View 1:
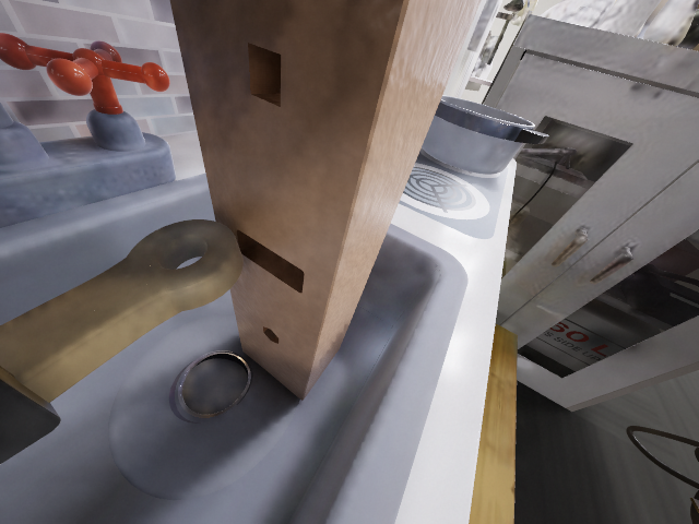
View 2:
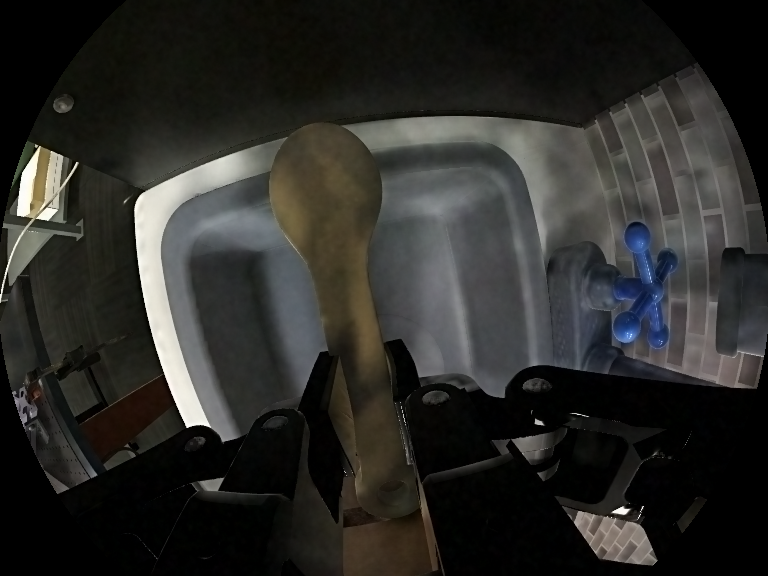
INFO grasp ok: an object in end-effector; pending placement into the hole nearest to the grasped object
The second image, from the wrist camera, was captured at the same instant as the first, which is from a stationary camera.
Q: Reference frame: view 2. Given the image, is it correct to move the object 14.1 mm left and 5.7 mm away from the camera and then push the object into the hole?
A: Not yet. Tilt the object's rear end 3° left and 8° toward the camera, pivoting on its leading end. Twist it 4° clockwise, as seen from its rear end. Then make that move, and push it straight in.

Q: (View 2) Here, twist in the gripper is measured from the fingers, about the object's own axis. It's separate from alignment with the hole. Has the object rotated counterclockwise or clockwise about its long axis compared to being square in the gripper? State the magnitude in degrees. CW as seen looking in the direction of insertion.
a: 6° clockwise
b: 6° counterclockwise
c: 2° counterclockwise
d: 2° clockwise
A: b
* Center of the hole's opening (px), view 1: (269, 261)
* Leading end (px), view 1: (230, 235)
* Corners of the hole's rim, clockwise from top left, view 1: (236, 228), (304, 272), (301, 294), (239, 252)
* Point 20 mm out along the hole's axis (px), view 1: (214, 299)
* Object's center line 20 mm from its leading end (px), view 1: (169, 273)
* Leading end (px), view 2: (399, 510)
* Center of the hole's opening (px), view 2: (364, 515)
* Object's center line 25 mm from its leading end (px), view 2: (386, 466)
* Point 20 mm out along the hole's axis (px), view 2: (351, 486)
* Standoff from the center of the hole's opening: 2.1 mm
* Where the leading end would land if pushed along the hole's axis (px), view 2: (400, 513)
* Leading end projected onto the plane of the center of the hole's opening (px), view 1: (235, 233)
